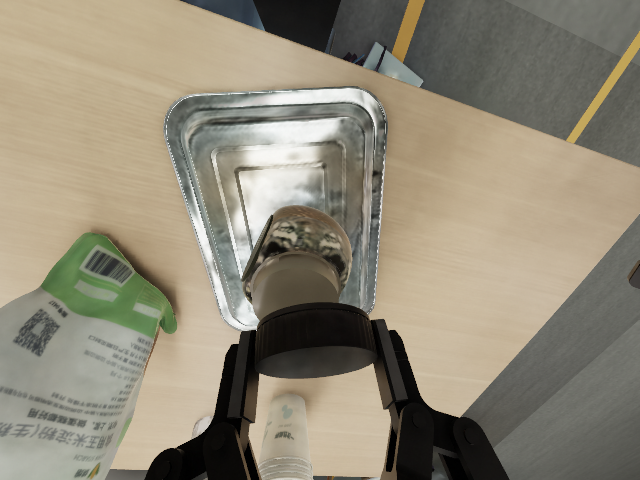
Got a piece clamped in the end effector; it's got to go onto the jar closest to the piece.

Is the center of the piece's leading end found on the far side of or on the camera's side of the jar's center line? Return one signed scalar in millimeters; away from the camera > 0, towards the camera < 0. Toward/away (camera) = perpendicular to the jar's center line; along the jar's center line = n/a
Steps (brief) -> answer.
Leading end at [314, 327], jar at [296, 304]
Gap along the axis ≈ 19.3 mm
Pushed straight on, it lands at [312, 304]
Its miss has a component of 0.2 px away from the camera
Scale that way ≈ 1.21 px/mm
Offset = 0.2 / 1.21 = 0.2 mm
Answer: 0.2
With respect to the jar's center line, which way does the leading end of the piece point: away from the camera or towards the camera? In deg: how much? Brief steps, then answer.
If it were straight, the piece would be seen about 47° from end-on
It's seen about 70° from end-on
Its rear end leans 70 - 47 = 23° away from the camera, so its leading end points towards the camera
Answer: towards, 23 degrees
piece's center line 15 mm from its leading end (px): [315, 355]
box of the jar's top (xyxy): [251, 268, 339, 335]
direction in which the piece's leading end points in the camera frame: [-0.08, -0.75, 0.65]
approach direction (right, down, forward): [-0.07, -0.44, 0.89]
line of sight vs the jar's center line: 42 degrees
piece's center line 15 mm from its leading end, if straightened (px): [315, 350]
